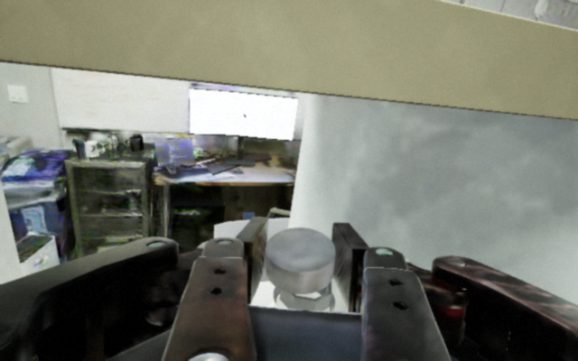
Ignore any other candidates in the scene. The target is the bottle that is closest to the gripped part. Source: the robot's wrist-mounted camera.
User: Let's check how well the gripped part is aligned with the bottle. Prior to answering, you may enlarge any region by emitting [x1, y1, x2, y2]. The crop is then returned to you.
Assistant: [230, 210, 370, 350]
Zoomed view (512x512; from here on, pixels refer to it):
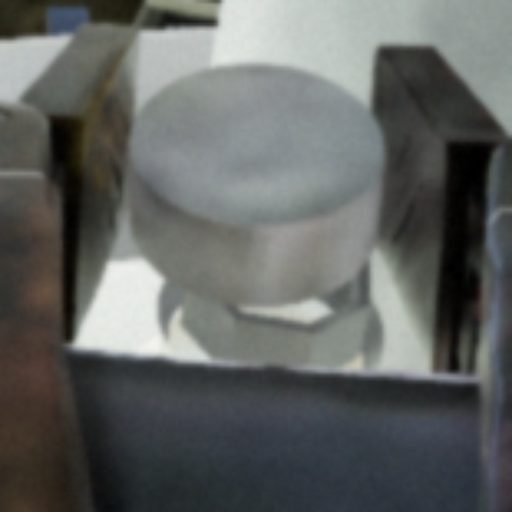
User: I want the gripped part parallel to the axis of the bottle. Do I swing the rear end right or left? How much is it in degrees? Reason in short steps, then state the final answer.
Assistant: Lower end at [254, 214]
10 mm back along its center line: [256, 143]
If it were straight, that would be at [267, 139]
The difference has a component of 9.7 px left
At about 9.27 px/mm, that's 9.7 / 9.27 = 1.0 mm
Its rear end leans asin(1.0 / 10) = 6° that way, so its lower end points right
=> 6° right
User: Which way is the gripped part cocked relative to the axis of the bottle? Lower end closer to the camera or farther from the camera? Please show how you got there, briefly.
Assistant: Lower end at [254, 214]
10 mm back along its center line: [256, 143]
If it were straight, that would be at [267, 139]
The difference has a component of 5.0 px closer to the camera
At about 5.17 px/mm, that's 5.0 / 5.17 = 1.0 mm
Its rear end leans asin(1.0 / 10) = 6° that way, so its lower end points farther from the camera
=> farther
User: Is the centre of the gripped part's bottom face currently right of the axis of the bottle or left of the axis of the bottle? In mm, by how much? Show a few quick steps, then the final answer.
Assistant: Lower end at [254, 214], bottle at [280, 262]
Gap along the axis ≈ 7.9 mm
Pushed straight on, it lands at [244, 271]
Its miss has a component of 33.8 px left
Scale that way ≈ 8.73 px/mm
Offset = 33.8 / 8.73 = 3.9 mm
=> 3.9 mm left
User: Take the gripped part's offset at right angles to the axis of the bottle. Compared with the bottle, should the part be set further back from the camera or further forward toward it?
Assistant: Further back
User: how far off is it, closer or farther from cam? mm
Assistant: closer, 2.8 mm
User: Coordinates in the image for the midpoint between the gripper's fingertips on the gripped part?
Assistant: [255, 115]
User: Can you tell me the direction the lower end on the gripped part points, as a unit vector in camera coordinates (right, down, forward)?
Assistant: [-0.01, 0.90, 0.44]
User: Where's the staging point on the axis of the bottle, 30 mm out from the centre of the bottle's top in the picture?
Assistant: [322, 36]
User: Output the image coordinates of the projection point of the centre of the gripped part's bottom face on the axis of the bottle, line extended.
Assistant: [290, 207]
